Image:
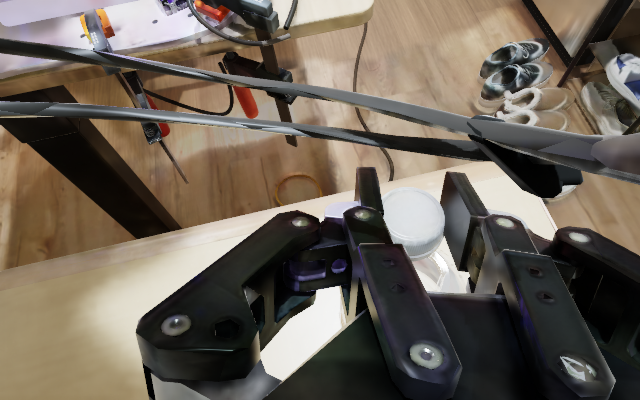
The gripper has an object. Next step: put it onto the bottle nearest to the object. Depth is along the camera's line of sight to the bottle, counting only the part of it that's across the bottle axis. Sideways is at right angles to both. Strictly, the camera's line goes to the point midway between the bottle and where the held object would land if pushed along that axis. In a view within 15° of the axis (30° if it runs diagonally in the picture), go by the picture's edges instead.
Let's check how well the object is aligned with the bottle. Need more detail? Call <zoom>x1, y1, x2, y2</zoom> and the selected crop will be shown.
<zoom>300, 120, 510, 330</zoom>
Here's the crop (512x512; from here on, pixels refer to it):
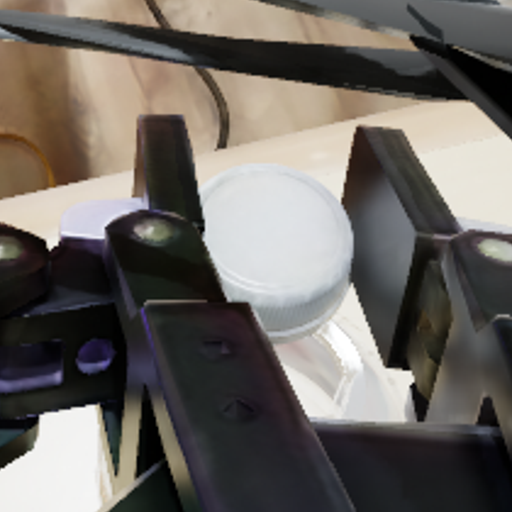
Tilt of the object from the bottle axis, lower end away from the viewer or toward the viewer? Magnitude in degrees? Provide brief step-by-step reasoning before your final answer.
Lower end at (255, 264)
10 mm back along its center line: (267, 232)
If it were straight, that would be at (263, 238)
The difference has a component of 7.7 px away from the viewer
At about 5.82 px/mm, that's 7.7 / 5.82 = 1.3 mm
Its upper end leans asin(1.3 / 10) = 7° that way, so its lower end points toward the viewer
=> Toward, 7°
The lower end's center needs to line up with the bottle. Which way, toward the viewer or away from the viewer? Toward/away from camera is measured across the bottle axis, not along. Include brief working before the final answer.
Lower end at (255, 264), bottle at (281, 364)
Gap along the axis ≈ 13.4 mm
Pushed straight on, it lands at (247, 295)
Its miss has a component of 53.7 px away from the viewer
Scale that way ≈ 5.45 px/mm
Offset = 53.7 / 5.45 = 9.9 mm
=> Toward
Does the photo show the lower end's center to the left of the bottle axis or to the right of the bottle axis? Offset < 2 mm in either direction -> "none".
Left
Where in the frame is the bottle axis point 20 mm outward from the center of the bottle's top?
(299, 323)
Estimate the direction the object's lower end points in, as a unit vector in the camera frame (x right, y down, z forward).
[-0.01, 0.56, 0.83]
